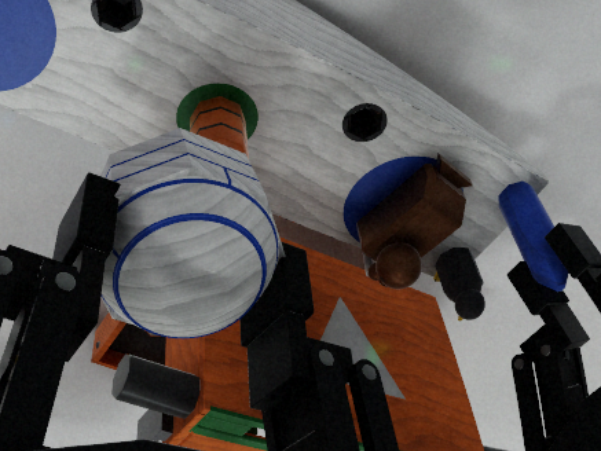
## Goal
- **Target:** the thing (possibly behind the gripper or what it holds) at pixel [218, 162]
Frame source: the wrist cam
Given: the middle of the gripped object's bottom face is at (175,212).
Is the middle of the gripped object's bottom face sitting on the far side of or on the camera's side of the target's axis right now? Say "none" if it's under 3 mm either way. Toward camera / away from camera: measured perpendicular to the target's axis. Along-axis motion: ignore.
Camera's side
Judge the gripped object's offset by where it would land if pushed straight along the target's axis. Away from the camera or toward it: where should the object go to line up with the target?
Away from it
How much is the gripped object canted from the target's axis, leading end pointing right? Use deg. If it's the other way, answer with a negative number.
-8.9
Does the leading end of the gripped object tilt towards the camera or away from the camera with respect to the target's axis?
Away
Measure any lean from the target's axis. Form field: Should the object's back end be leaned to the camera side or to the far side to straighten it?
The back end should be leaned 11.6° to the far side.
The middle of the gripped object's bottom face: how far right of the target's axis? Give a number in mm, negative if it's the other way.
-10
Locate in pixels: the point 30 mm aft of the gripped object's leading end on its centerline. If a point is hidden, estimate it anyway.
(193,294)
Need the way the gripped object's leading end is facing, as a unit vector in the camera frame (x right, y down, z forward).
[-0.12, -0.44, 0.89]
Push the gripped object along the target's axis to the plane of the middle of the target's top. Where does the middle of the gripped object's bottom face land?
(179,135)
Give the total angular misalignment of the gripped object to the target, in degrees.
14.6°
